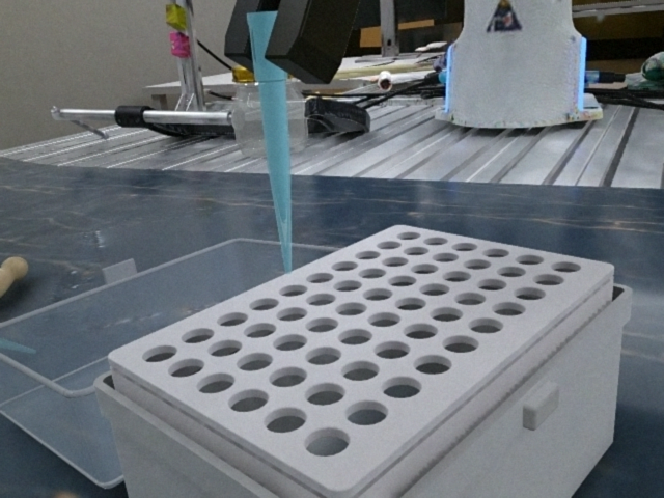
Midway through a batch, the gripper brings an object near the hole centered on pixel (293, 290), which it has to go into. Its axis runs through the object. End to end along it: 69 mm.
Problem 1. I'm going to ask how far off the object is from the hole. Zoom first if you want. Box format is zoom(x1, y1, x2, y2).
zoom(200, 150, 380, 330)
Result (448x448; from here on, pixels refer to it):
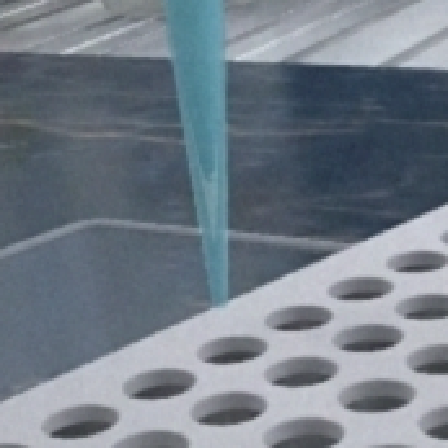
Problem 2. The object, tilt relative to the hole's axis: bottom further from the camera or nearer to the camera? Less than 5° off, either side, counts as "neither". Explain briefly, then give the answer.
If it were straight, the object would be seen about 69° from end-on
It's seen about 69° from end-on
Its tail end leans 69 - 69 = 0°
Answer: neither
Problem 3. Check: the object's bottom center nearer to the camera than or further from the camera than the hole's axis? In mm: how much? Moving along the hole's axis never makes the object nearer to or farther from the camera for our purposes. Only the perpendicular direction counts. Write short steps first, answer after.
Bottom at (220, 306), hole at (231, 348)
Gap along the axis ≈ 2.2 mm
Pushed straight in, it lands at (222, 323)
Its miss has a component of 26.2 px further from the camera
Scale that way ≈ 3.43 px/mm
Offset = 26.2 / 3.43 = 7.6 mm
Answer: Further, 7.6 mm
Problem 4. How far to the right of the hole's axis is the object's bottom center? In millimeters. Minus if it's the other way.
-0.7
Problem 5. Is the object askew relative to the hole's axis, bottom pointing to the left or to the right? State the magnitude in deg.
Left, 1°
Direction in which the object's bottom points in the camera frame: [0.06, 0.94, 0.33]
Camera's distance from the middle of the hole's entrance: 17.2 cm
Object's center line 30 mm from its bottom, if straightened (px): (190, 46)
